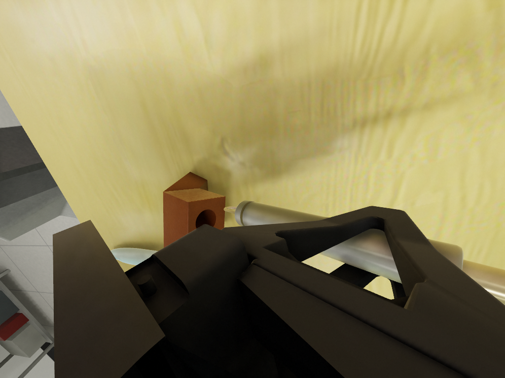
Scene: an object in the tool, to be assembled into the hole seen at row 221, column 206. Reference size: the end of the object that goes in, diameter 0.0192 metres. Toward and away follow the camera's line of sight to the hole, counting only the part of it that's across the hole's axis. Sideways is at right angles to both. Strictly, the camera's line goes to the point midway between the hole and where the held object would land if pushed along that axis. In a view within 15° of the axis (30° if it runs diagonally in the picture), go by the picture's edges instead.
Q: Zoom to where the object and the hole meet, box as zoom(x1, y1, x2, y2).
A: zoom(170, 150, 300, 280)
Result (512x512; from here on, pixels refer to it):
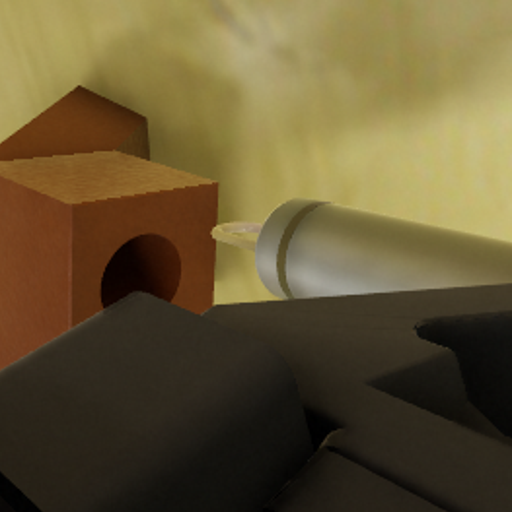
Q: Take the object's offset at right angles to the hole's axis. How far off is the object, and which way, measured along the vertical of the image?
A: 16.4 mm toward the top
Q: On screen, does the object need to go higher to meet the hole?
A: No
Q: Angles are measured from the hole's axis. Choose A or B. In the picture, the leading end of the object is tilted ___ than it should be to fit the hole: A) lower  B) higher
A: A
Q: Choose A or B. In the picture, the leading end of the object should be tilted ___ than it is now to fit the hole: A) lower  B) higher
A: B
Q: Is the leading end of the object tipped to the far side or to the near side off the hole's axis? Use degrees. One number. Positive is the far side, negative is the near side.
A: 5
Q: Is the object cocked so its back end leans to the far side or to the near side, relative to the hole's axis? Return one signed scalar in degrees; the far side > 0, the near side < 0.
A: -5
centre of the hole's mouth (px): [142, 280]
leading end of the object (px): [223, 227]
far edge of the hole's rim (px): [176, 292]
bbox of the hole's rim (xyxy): [100, 233, 181, 326]
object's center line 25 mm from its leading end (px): [307, 251]
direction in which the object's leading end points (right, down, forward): [-0.70, -0.11, 0.71]
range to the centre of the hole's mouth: 17.3 cm
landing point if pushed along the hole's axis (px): [176, 210]
